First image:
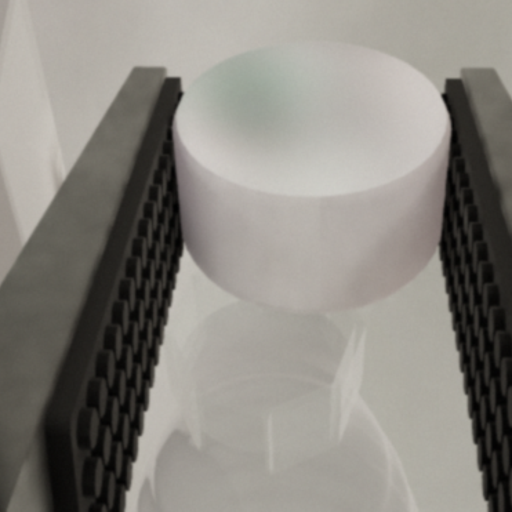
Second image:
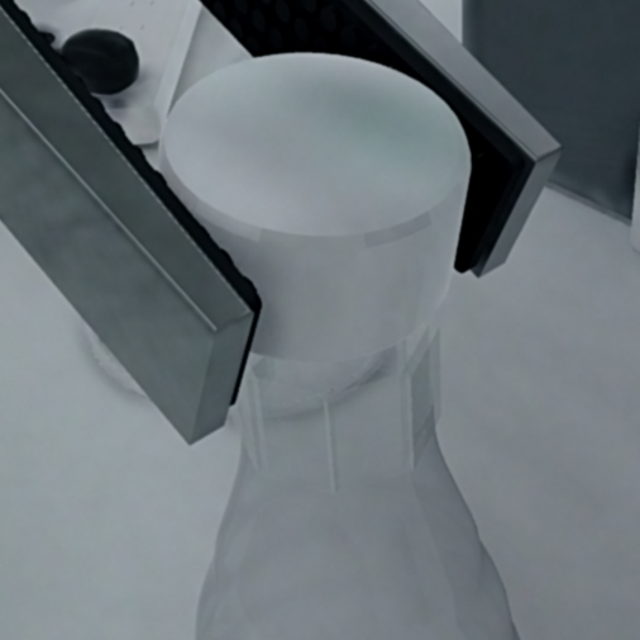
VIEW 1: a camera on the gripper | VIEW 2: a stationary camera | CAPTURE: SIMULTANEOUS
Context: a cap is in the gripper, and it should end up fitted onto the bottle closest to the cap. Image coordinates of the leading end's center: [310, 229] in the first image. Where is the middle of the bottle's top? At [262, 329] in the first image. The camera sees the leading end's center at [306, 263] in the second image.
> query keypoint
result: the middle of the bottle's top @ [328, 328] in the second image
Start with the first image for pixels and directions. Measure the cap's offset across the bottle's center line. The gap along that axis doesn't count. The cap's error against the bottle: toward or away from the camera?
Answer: Away
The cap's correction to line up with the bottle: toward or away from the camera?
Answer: Toward
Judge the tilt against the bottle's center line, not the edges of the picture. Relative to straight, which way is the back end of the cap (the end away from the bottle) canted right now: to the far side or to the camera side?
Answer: Far side
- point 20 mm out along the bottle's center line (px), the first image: [259, 238]
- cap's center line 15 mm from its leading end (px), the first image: [310, 135]
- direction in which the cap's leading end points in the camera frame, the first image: [0.03, 0.79, 0.62]
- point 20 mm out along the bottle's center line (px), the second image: [318, 196]
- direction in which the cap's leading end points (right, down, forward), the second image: [-0.02, 0.76, 0.65]
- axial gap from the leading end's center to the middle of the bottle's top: 16 mm
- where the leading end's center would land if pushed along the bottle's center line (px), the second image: [315, 368]
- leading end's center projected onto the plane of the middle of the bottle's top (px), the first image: [309, 301]
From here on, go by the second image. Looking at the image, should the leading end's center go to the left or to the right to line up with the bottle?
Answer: right
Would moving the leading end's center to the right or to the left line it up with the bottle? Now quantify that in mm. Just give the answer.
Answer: right, 2 mm
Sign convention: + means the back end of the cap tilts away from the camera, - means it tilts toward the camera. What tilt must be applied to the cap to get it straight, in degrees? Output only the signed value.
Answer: +8.0
